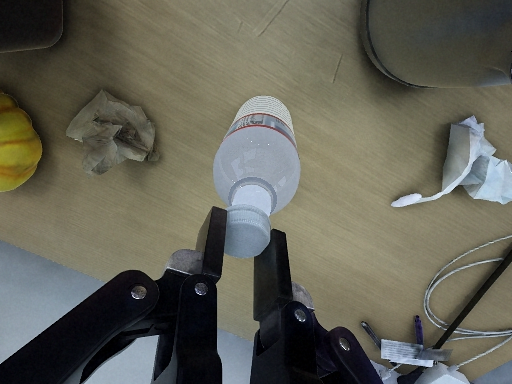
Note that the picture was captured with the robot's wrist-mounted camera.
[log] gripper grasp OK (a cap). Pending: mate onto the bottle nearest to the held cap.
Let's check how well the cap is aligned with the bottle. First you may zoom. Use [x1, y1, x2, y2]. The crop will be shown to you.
[210, 160, 310, 260]
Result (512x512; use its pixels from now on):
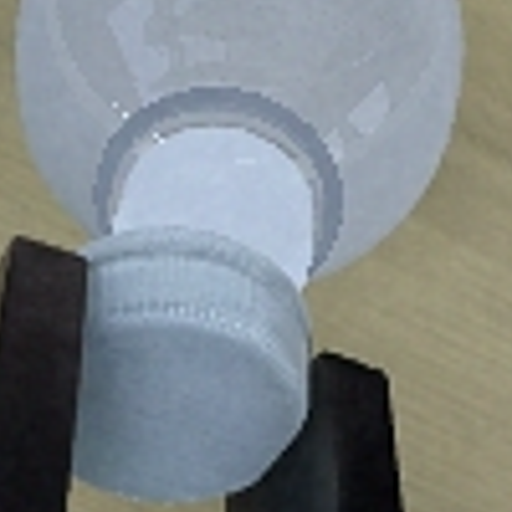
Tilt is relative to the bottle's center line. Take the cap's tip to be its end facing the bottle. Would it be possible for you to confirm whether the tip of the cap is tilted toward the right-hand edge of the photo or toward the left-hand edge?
It is tilted toward the left-hand edge.
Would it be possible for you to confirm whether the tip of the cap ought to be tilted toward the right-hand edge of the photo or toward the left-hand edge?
It ought to be tilted toward the right-hand edge.
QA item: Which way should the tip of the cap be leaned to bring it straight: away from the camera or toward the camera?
The tip should be leaned 10° away from the camera.
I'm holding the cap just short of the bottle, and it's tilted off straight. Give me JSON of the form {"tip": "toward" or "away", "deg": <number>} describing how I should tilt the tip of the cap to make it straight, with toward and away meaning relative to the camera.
{"tip": "away", "deg": 10}
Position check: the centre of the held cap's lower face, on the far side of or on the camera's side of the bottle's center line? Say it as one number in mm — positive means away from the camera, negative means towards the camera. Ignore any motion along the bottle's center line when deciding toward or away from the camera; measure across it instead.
-0.5
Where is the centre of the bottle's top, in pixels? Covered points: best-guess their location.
x=210, y=253
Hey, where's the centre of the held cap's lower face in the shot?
x=169, y=330
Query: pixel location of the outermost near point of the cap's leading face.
x=187, y=226
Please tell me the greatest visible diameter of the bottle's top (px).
202 px
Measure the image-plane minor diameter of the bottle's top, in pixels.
169 px
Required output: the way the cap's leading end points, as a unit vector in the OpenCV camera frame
[0.01, -0.63, 0.77]
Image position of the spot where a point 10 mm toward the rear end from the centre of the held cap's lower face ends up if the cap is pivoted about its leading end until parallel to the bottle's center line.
x=158, y=392
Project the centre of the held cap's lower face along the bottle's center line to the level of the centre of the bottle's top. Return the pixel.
x=184, y=245
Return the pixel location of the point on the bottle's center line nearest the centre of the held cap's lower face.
x=198, y=339
